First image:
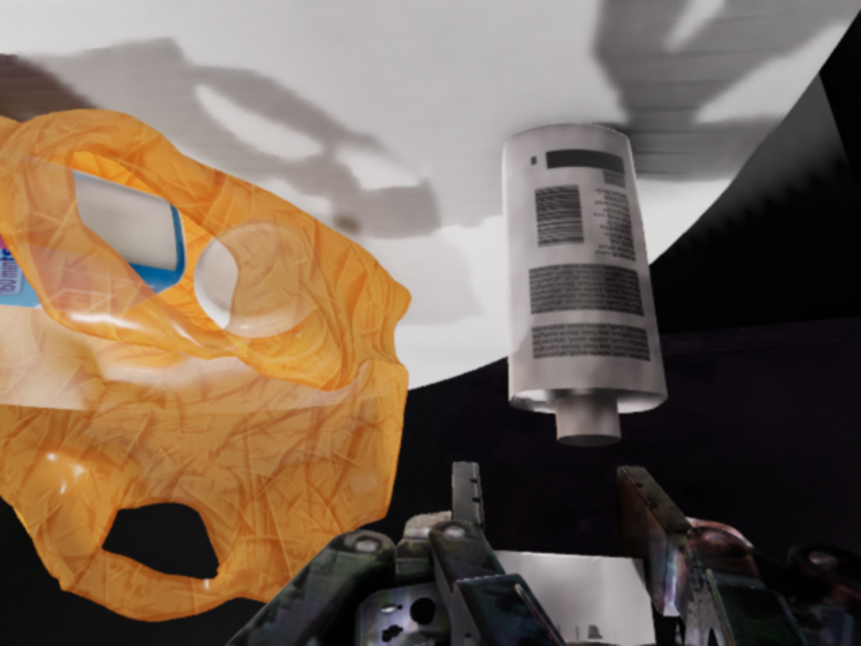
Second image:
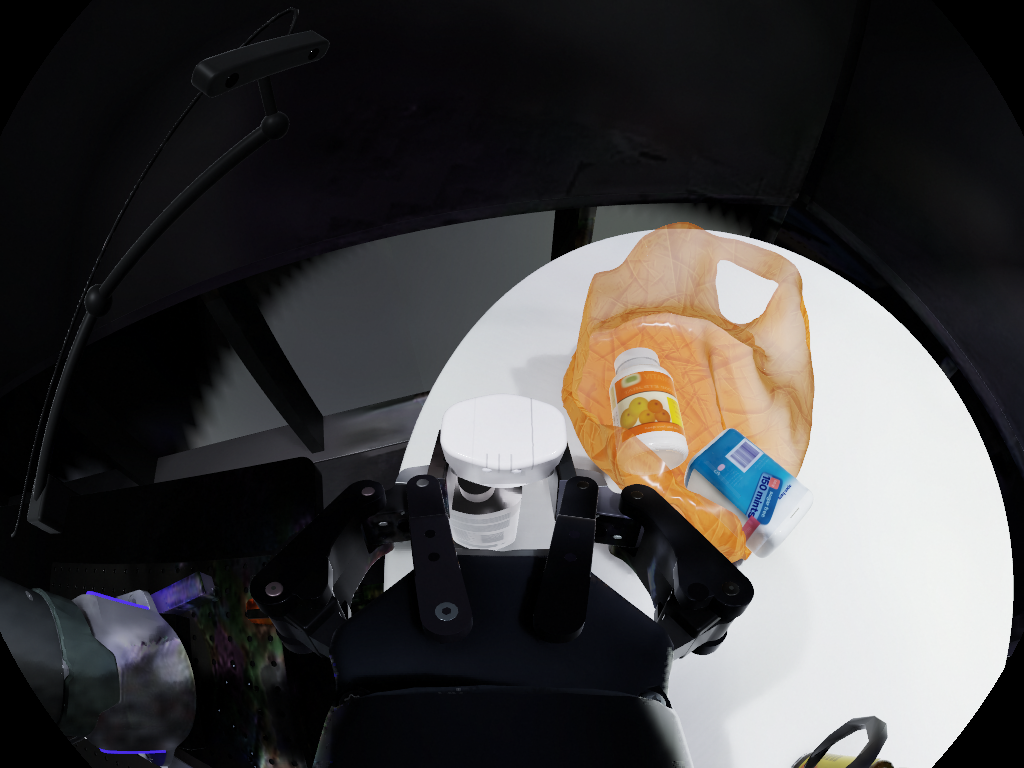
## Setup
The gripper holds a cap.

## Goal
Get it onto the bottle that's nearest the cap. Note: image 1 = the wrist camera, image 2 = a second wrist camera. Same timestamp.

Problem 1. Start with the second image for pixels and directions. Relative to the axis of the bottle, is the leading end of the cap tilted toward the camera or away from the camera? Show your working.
If it were straight, the cap would be seen about 26° from end-on
It's seen about 24° from end-on
Its tail end leans 26 - 24 = 2° toward the camera, so its leading end points away from the camera
Answer: Away
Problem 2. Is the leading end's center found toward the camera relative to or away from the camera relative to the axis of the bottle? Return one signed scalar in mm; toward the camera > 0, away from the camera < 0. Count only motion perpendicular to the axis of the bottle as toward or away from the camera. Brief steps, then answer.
The second image: leading end at (502, 452), bottle at (476, 477)
The first image: leading end at (554, 555), bottle at (589, 440)
Let g be the gap along the axis, d the offset away from the second image's camera, and s the offset to the right in the second image
s ≈ 12.3 mm
In the second image it looks 8.5 mm out along the axis: 0.38 g + 0.92 d - 0.08 s = 8.5
In the first image it looks 29.8 mm out along the axis: 0.98 g + 0.19 d - 0.03 s = 29.8
Solving: g = 31.3 mm, d = -2.6 mm
Answer: 2.6
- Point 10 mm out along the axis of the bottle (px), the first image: (592, 475)
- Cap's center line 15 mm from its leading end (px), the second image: (503, 435)
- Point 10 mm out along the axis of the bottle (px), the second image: (474, 468)
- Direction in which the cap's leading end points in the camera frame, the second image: [-0.05, 0.56, 0.83]
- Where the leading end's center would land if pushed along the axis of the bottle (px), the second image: (502, 480)
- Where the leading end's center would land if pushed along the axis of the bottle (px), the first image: (547, 438)
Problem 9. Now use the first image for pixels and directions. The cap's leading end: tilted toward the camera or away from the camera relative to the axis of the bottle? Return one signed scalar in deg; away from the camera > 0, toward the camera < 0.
2
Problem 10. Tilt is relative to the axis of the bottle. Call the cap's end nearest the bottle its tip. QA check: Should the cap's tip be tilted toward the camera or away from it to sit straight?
The tip should be tilted 2° toward the camera.
